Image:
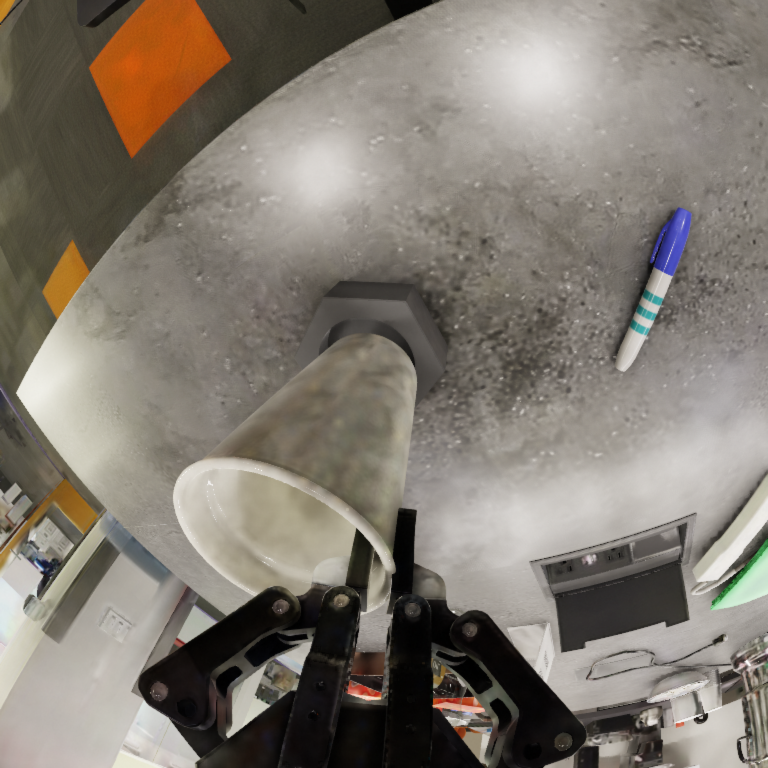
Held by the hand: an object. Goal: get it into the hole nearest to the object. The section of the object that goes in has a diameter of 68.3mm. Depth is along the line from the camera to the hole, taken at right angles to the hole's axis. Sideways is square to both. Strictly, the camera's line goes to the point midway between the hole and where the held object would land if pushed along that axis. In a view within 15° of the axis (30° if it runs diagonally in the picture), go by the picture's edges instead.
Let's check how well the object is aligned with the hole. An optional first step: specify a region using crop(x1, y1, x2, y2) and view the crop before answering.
crop(170, 250, 590, 670)
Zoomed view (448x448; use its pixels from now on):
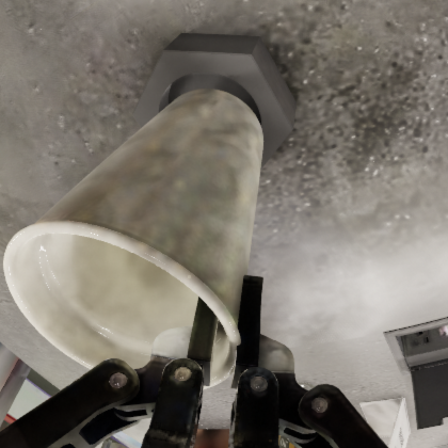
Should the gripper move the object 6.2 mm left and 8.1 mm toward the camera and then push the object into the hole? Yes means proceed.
No. That move goes the wrong way. Swing the object's tail end 4 degrees away from the camera, pivoting on its leading end. Shift the object 6.2 mm left and 8.1 mm away from the camera. Then guide it straight in.
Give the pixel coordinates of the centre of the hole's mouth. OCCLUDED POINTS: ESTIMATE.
x=208, y=121
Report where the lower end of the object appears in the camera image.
x=212, y=136
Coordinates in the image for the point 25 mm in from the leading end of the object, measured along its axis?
x=201, y=155
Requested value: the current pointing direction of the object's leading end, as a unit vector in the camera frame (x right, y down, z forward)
[0.21, -0.46, 0.86]
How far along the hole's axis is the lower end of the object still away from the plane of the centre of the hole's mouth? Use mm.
26.8 mm
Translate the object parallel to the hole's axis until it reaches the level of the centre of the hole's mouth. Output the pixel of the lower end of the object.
x=221, y=116
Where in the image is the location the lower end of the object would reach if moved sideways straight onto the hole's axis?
x=198, y=141
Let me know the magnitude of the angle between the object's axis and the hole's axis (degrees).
4
